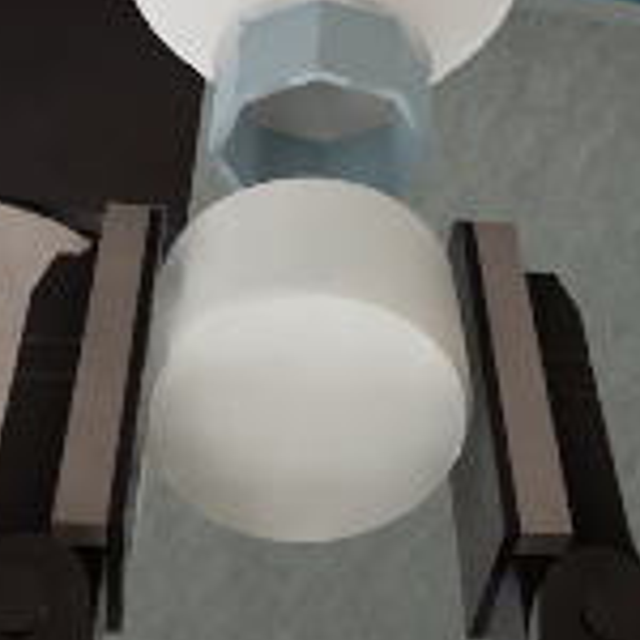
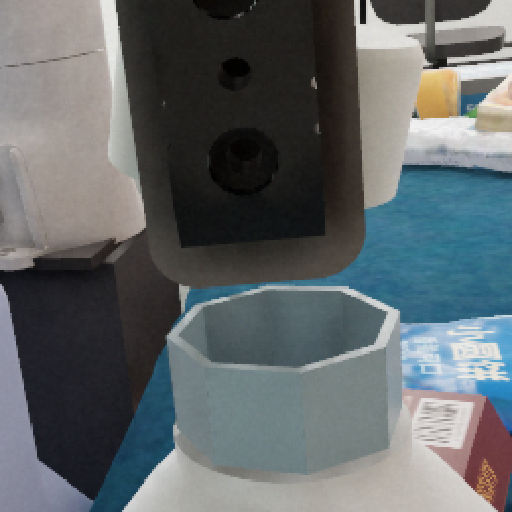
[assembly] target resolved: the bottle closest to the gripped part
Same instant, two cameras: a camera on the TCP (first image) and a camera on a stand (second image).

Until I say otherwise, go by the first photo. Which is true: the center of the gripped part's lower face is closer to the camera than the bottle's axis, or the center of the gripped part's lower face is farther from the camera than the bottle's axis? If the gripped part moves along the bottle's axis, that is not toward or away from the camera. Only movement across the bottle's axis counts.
Farther

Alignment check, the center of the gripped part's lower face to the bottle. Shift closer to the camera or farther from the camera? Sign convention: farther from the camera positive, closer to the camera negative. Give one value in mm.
-2

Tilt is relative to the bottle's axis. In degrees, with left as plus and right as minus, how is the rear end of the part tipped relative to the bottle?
-2°

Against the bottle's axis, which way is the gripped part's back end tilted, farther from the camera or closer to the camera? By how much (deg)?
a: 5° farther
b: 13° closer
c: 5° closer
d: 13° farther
b

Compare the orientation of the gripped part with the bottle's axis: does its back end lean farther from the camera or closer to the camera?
Closer

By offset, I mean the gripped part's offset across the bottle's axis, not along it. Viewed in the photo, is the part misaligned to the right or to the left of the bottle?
Left

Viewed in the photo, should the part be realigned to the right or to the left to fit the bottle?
Right

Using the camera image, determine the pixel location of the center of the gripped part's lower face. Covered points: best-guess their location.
(306, 303)

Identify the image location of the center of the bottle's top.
(322, 152)

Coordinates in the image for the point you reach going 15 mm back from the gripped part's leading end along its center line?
(307, 404)

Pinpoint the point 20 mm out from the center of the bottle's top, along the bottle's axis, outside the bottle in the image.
(320, 283)

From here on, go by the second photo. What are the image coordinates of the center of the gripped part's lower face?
(249, 167)

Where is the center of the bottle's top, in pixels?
(282, 324)

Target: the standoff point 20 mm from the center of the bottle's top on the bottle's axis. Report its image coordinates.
(271, 175)

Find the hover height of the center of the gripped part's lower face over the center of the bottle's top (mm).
21 mm

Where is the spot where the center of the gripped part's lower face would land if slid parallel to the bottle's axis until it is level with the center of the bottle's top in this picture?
(262, 321)

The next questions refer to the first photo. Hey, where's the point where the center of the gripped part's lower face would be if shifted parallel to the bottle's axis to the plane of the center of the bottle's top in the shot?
(309, 164)

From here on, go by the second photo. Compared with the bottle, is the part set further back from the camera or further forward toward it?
Further back

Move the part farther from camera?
No
